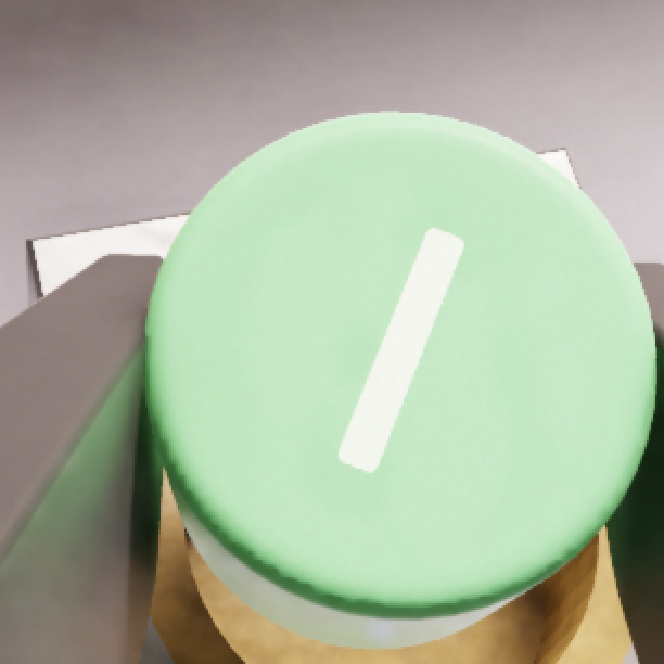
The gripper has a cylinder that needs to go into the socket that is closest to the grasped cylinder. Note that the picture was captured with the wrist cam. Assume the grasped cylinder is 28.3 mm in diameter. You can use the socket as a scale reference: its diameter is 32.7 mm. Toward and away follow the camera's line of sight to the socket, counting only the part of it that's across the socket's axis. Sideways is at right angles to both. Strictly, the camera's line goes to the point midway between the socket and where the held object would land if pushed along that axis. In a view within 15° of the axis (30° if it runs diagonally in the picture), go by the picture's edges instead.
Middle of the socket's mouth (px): [393, 515]
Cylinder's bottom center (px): [370, 439]
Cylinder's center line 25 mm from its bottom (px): [397, 361]
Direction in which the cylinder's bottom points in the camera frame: [-0.02, 0.34, 0.94]
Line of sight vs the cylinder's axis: 11 degrees
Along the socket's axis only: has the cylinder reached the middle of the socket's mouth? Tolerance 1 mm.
No
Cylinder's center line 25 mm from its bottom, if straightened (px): [438, 284]
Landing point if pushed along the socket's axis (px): [338, 510]
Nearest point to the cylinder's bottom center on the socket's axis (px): [430, 445]
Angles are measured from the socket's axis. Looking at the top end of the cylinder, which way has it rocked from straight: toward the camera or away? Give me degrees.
Toward the camera, 12°
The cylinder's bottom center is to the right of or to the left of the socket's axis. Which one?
Left
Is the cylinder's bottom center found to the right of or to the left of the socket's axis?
Left
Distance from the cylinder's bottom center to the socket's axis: 4.3 mm
